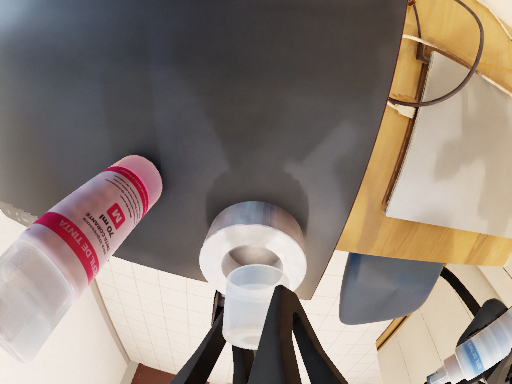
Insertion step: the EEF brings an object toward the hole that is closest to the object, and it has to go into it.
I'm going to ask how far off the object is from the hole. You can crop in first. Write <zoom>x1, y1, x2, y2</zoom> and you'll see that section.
<zoom>210, 200, 360, 350</zoom>
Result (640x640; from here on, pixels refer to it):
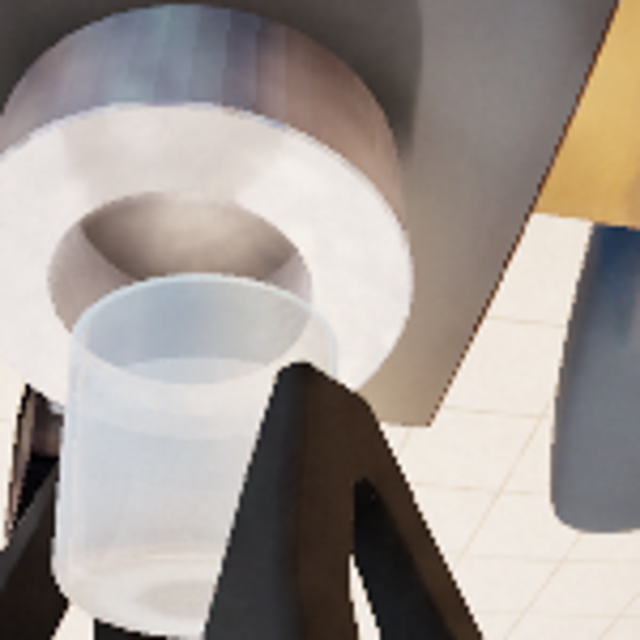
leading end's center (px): (204, 353)
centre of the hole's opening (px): (179, 295)
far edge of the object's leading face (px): (193, 419)
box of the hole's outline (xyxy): [47, 192, 313, 384]
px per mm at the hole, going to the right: 6.9
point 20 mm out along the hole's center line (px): (165, 398)
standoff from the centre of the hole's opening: 15 mm
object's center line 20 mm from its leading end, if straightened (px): (191, 472)
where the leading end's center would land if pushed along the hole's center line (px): (211, 280)
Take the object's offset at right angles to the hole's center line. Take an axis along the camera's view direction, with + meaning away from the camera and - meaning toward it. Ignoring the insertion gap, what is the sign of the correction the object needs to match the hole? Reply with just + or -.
+
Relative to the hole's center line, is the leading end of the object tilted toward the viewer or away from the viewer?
toward
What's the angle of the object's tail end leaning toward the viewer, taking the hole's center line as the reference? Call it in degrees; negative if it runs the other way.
-10
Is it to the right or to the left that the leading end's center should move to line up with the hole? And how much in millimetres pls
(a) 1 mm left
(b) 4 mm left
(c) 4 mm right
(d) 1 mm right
b
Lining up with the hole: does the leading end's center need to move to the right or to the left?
left
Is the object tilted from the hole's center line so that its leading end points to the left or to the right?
left
